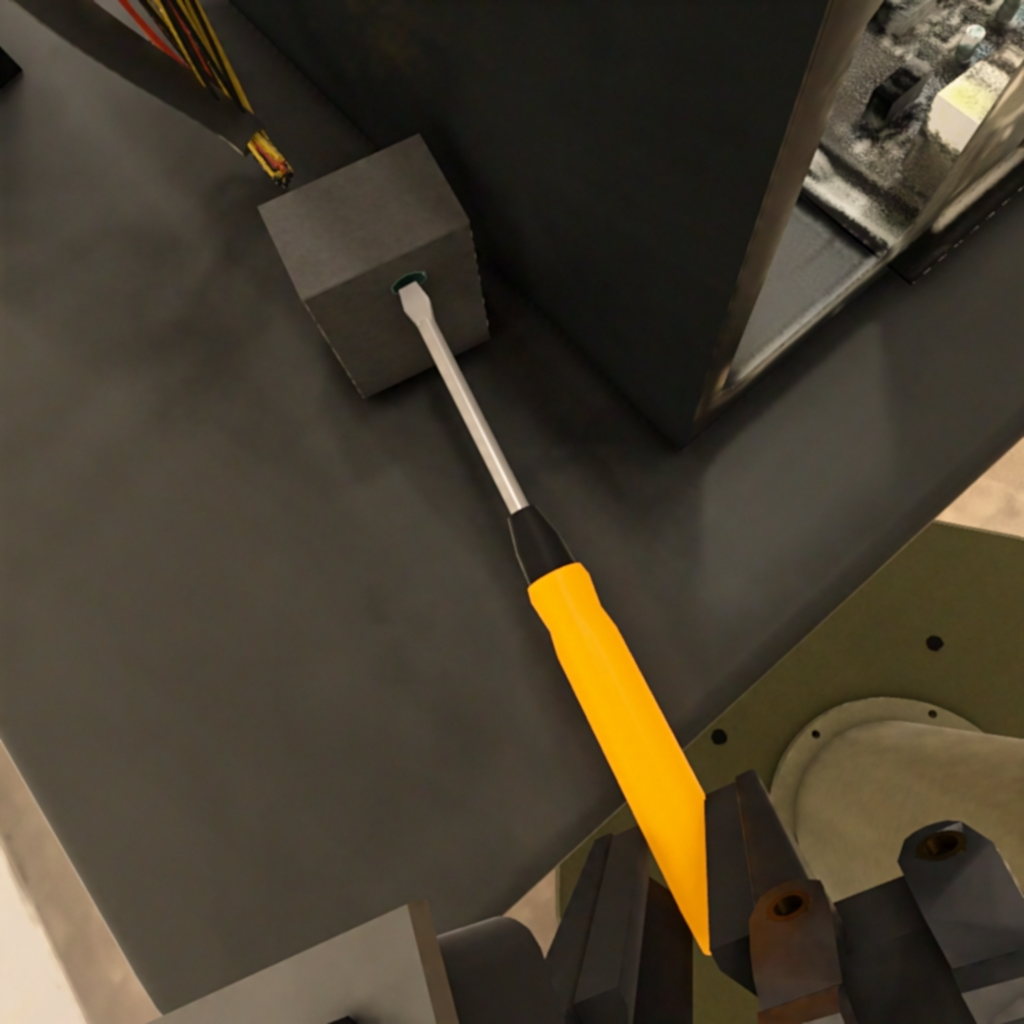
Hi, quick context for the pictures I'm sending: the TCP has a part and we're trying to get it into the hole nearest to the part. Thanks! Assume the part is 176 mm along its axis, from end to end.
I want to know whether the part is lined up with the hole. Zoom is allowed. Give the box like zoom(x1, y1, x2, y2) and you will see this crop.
zoom(330, 240, 480, 390)
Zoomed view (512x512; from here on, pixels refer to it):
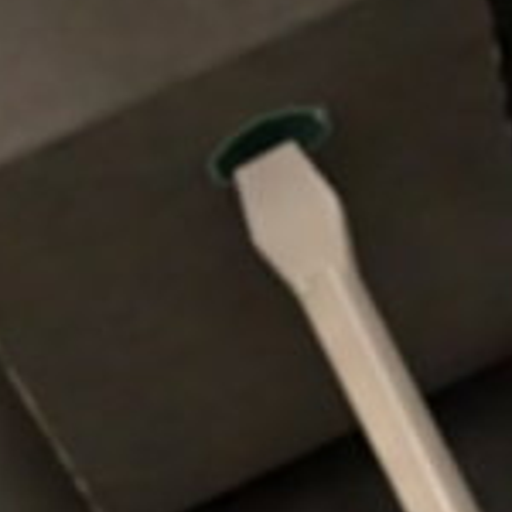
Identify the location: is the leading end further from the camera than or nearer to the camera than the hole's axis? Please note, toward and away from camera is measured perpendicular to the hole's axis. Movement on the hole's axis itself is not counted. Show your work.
Leading end at (265, 159), hole at (269, 146)
Gap along the axis ≈ 2.0 mm
Pushed straight in, it lands at (255, 140)
Its miss has a component of 11.9 px nearer to the camera
Scale that way ≈ 7.51 px/mm
Offset = 11.9 / 7.51 = 1.6 mm
Final answer: Nearer
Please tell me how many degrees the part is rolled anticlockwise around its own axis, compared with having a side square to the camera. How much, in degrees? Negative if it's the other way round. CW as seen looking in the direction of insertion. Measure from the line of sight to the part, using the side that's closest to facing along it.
2
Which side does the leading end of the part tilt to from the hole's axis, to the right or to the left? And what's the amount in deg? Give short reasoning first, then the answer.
Leading end at (265, 159)
20 mm back along its center line: (363, 353)
If it were straight, that would be at (368, 354)
The difference has a component of 3.7 px to the left
At about 12.71 px/mm, that's 3.7 / 12.71 = 0.3 mm
Its rear end leans asin(0.3 / 20) = 1° that way, so its leading end points to the right
Final answer: Right, 1°
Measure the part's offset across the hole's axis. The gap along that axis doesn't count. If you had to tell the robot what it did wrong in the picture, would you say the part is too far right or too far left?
I'd say it's too far left.
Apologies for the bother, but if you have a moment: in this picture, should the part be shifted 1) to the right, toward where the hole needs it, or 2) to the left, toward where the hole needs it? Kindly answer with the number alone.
1
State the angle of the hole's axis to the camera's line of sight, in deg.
55°
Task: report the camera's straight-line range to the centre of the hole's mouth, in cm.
20.7 cm
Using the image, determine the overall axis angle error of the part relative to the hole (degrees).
2°
